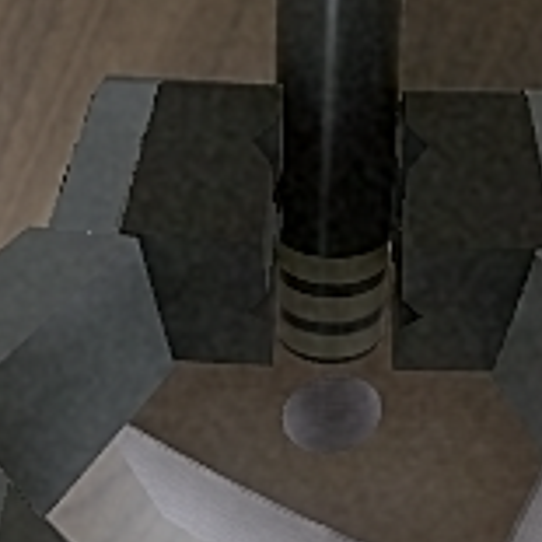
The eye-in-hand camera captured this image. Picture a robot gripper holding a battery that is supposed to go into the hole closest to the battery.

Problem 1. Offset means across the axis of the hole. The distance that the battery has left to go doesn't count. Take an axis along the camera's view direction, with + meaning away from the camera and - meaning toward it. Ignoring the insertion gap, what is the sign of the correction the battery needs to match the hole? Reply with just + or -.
+
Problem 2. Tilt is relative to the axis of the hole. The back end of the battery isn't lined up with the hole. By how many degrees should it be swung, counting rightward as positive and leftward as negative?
-13.3°
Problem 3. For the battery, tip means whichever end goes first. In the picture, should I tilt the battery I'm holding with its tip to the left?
No
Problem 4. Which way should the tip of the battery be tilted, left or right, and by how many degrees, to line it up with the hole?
Right, 13.3 degrees
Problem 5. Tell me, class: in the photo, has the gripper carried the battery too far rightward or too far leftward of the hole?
It has carried it too far rightward.
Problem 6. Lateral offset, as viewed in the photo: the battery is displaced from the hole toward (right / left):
Right
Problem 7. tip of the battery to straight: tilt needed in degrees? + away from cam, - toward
+8.9°
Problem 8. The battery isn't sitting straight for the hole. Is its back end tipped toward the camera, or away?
Away
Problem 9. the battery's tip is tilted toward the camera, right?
yes
